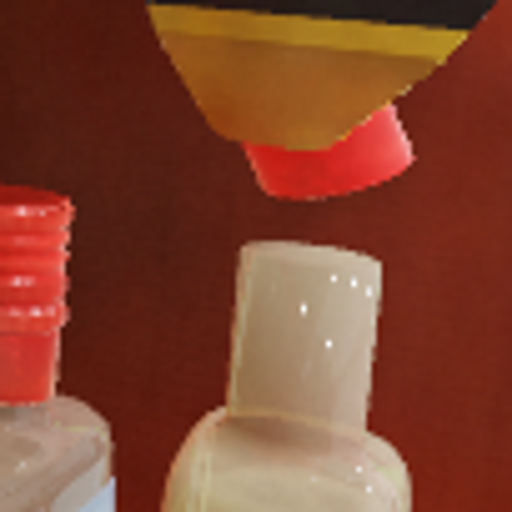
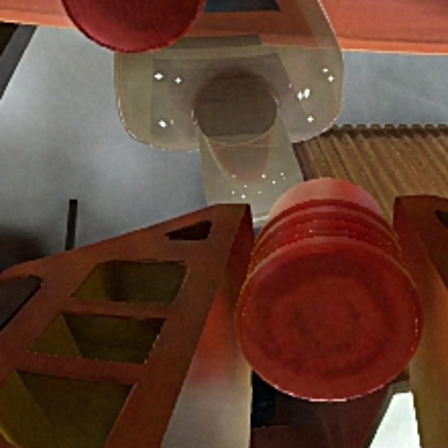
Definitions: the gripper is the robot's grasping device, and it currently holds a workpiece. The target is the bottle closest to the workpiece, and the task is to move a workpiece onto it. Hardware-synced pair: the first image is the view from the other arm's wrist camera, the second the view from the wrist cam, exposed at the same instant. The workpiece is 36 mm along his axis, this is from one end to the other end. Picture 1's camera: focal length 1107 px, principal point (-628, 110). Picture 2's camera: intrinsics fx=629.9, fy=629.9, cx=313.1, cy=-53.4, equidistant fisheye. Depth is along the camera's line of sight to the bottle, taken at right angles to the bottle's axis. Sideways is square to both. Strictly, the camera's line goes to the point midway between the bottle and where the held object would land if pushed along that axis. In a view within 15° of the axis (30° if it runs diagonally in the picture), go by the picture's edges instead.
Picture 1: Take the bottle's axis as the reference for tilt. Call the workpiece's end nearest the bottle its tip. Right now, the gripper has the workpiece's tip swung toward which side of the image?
Right
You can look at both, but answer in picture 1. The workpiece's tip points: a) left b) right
b
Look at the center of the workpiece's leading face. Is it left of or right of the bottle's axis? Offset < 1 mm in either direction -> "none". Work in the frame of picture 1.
right
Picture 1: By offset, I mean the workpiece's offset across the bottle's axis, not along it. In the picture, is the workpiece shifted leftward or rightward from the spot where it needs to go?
It's shifted rightward.
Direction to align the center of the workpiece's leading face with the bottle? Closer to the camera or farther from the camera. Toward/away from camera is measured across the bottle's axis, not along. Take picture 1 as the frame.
closer
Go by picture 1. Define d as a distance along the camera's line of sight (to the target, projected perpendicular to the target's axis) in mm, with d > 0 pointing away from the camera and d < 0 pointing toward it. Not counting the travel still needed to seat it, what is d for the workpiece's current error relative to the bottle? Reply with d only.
10.3
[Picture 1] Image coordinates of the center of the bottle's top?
(309, 256)
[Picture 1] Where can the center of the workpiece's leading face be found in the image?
(336, 174)
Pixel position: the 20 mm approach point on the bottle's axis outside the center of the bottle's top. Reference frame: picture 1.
(320, 139)
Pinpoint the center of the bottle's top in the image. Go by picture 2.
(254, 189)
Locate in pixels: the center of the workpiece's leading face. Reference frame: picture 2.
(325, 233)
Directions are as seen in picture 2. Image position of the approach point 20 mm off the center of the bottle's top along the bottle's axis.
(272, 260)
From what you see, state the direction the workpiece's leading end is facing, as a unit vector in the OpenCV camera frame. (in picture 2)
[0.01, 0.12, 0.99]
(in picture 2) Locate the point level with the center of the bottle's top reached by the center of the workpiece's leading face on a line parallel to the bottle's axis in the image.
(310, 192)
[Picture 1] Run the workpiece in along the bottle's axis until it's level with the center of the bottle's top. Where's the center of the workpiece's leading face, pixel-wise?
(329, 245)
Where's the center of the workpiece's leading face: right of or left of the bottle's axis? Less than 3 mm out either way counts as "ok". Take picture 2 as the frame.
right
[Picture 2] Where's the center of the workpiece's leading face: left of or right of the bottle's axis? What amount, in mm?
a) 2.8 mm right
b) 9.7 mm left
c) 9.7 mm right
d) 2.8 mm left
c
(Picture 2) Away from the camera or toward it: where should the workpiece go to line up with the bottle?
Toward it
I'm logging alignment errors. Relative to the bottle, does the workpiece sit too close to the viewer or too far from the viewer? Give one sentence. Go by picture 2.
It sits too far from the viewer.
